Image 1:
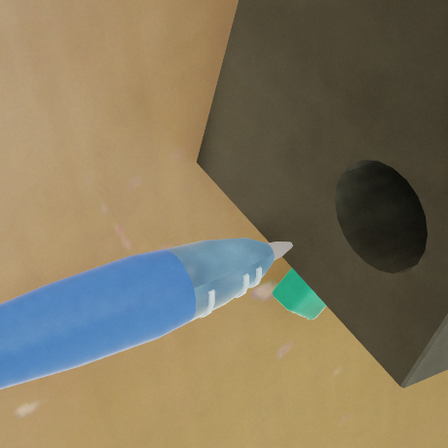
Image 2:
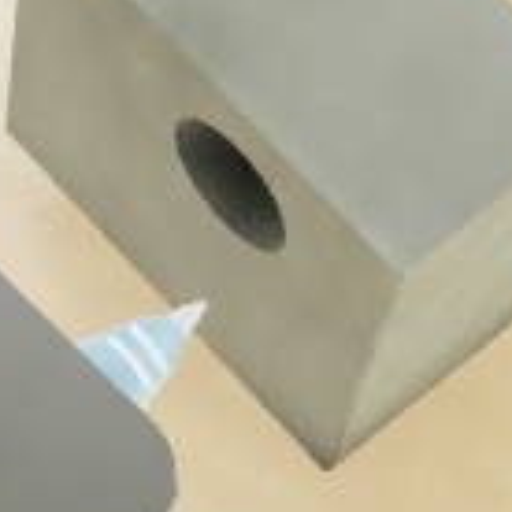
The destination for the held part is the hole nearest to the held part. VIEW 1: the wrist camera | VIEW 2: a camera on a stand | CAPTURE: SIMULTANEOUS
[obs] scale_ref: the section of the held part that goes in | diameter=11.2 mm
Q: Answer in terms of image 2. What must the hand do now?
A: Move the held part 0.0075 m up in the image and 0.0028 m towards the camera. Then slide it straight in.
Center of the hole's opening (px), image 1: (378, 217)
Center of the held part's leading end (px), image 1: (290, 244)
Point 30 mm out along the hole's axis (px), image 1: (187, 285)
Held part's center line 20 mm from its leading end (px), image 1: (167, 288)
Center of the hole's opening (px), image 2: (229, 185)
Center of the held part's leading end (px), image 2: (203, 303)
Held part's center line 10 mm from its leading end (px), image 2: (126, 365)
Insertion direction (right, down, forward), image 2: [0.77, -0.58, 0.26]
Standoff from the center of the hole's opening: 0.0085 m
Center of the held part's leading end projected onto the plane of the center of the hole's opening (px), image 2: (269, 253)
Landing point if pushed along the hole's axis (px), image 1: (339, 227)

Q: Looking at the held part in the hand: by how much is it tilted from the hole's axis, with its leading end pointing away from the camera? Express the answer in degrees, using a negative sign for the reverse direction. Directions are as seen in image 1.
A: -1

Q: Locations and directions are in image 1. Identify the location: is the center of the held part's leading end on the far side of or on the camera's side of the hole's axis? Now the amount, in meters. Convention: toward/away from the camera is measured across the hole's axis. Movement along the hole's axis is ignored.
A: 0.0080 m to the far side
